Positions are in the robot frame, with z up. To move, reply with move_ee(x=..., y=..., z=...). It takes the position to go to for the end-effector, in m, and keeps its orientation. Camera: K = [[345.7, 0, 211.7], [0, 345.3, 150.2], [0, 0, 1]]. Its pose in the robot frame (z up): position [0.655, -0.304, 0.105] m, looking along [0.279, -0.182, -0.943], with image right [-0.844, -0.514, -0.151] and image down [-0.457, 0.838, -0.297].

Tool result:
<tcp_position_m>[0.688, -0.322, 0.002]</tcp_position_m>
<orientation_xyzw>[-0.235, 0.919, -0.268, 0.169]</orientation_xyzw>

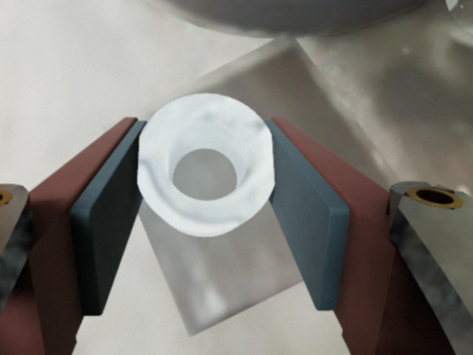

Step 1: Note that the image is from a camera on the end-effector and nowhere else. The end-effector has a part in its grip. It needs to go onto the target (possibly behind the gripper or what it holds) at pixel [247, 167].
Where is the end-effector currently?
[0.688, -0.322, 0.002]
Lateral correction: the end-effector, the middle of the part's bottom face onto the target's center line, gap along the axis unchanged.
move_ee(x=0.679, y=-0.334, z=0.002)
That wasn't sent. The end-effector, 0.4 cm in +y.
move_ee(x=0.688, y=-0.318, z=0.002)
